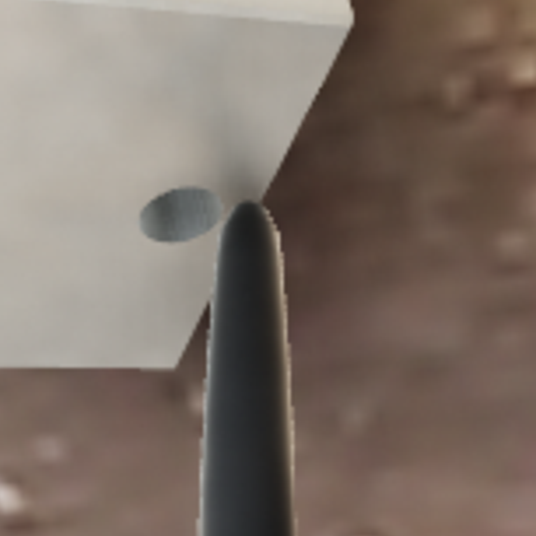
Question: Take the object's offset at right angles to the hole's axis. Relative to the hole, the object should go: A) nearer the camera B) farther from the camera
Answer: A
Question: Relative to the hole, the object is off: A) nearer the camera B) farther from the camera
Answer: B
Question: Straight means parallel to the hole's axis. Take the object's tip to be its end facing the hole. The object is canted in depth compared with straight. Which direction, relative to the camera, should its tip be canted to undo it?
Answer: Toward the camera
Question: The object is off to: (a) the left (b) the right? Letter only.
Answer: b
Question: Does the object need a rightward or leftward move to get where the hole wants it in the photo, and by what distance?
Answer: Leftward, 6 mm
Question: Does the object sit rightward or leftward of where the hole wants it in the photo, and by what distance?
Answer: Rightward, 6 mm
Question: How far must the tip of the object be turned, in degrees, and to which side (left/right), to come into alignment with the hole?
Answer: 11 degrees, left
